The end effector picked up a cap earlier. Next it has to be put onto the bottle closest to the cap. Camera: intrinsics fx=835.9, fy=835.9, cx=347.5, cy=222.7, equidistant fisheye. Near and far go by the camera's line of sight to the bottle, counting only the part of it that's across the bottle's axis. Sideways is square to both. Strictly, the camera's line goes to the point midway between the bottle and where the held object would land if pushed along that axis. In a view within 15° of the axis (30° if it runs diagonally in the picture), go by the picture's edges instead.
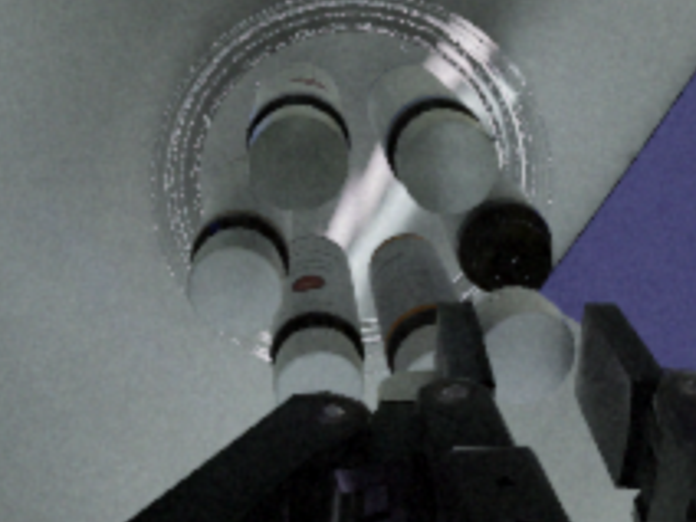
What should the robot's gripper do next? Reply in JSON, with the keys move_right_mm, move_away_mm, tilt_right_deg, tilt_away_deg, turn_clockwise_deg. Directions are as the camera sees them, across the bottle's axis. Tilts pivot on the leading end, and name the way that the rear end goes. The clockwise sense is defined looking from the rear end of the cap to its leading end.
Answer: {"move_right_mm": 8.7, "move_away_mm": -3.0, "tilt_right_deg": -1, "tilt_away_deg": 1, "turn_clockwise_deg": 0}

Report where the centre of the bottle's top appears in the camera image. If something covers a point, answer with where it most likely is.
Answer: [515, 263]

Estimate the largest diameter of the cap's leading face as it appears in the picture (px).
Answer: 96

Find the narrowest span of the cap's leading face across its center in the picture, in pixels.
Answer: 83

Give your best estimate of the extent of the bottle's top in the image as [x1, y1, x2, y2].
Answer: [477, 227, 552, 299]

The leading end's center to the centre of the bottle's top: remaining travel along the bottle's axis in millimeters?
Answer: 20.7 mm

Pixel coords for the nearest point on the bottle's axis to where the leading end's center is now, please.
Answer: [538, 299]

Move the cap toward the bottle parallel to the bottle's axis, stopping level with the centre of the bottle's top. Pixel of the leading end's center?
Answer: [489, 292]

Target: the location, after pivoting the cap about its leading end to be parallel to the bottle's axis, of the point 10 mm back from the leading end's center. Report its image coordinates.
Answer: [521, 352]
